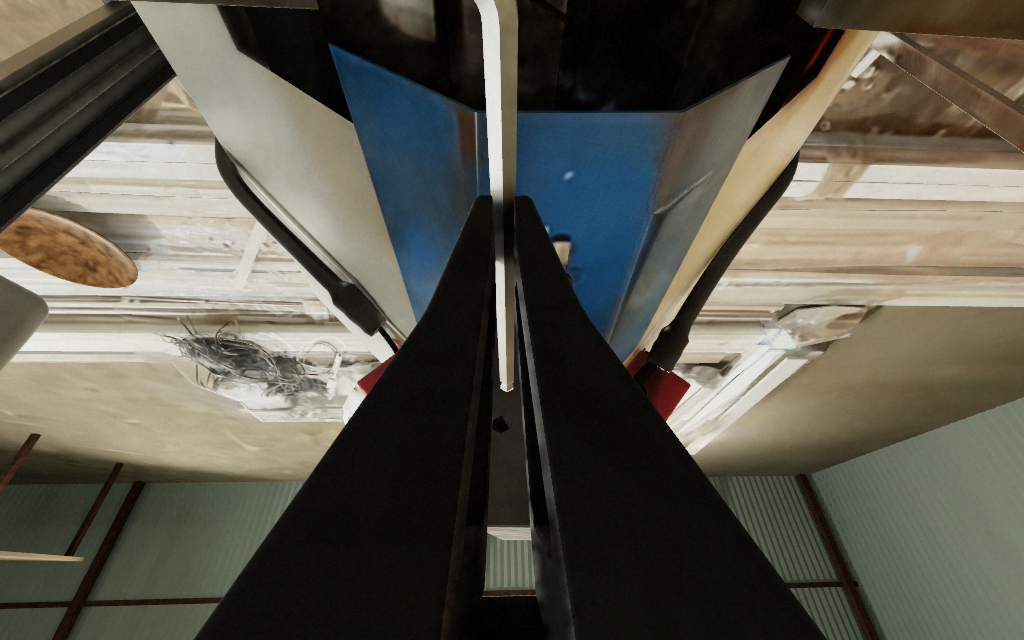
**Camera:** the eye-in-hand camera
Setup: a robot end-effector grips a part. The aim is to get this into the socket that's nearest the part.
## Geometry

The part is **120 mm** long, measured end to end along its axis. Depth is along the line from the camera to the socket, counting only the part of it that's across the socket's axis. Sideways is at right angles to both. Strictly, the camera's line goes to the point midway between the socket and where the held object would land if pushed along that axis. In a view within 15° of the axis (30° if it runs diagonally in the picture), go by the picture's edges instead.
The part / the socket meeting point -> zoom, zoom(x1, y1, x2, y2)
zoom(450, 310, 590, 450)
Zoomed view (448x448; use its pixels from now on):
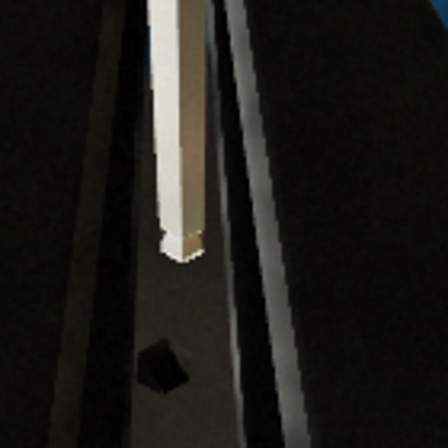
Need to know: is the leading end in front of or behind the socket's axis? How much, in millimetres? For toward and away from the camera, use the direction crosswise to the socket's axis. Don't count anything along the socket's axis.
Behind, 6.1 mm
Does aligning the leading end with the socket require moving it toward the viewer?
Yes
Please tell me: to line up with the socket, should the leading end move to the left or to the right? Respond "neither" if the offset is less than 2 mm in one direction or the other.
Left
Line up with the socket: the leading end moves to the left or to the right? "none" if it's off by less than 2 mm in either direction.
Left
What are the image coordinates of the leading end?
(183, 247)
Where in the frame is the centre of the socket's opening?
(163, 366)
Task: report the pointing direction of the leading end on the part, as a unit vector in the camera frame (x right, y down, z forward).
[0.00, 0.60, 0.80]
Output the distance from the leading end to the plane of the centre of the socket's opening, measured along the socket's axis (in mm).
13.1 mm
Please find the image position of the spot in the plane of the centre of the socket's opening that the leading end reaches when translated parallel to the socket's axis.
(203, 291)
